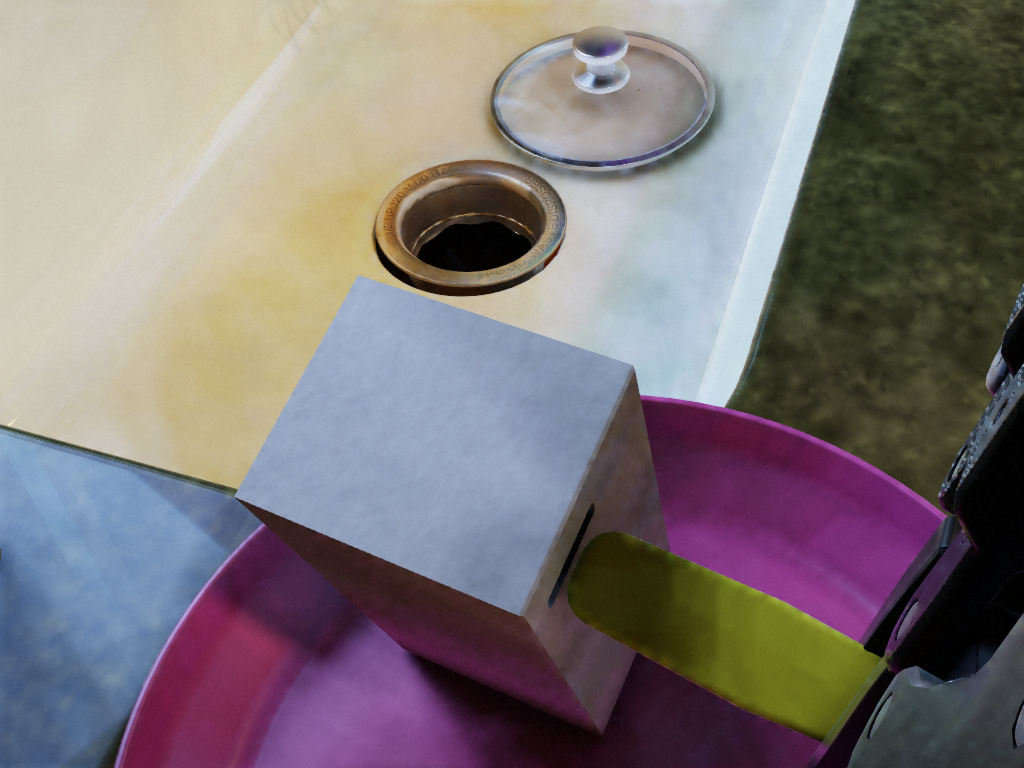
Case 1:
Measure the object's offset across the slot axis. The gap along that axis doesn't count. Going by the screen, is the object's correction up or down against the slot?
The correction is up on the screen.

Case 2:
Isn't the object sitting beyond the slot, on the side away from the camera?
Yes

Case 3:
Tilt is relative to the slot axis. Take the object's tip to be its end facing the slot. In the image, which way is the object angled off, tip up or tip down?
Tip up

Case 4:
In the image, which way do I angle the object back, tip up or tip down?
Tip down

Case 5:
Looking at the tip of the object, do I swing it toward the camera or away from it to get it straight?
Away

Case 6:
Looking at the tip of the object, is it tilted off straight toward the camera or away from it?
Toward

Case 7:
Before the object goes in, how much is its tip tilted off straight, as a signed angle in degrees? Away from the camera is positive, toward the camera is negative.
-5°
